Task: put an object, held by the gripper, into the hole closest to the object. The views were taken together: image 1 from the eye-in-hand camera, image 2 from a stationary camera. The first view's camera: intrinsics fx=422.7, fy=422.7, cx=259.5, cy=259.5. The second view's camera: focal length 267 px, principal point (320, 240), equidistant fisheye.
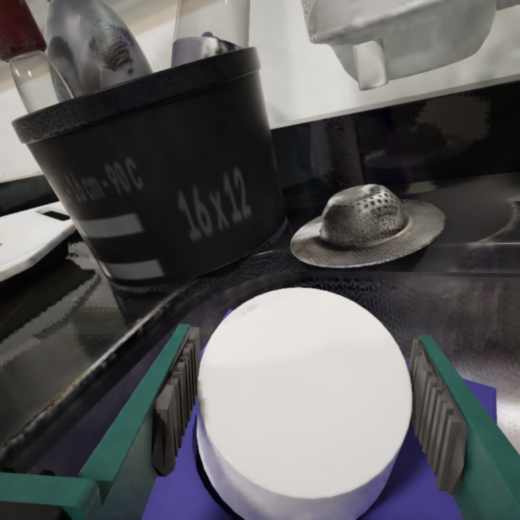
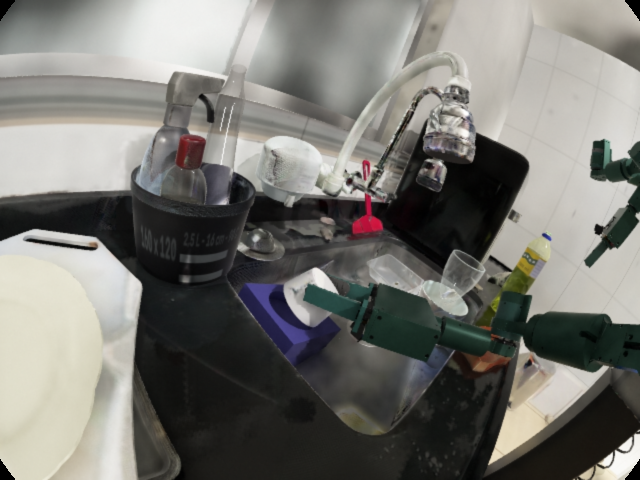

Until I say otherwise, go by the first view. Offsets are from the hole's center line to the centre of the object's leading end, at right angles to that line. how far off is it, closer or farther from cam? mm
closer, 4.8 mm
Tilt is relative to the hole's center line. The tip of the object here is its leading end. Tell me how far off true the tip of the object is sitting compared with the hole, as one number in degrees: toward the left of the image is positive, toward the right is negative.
2°
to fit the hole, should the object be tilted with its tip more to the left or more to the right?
right
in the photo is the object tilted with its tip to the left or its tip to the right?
left
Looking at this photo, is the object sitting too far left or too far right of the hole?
It's sitting too far right.
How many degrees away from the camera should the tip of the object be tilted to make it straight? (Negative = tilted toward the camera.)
-16°
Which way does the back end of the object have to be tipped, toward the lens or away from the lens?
Away from the lens
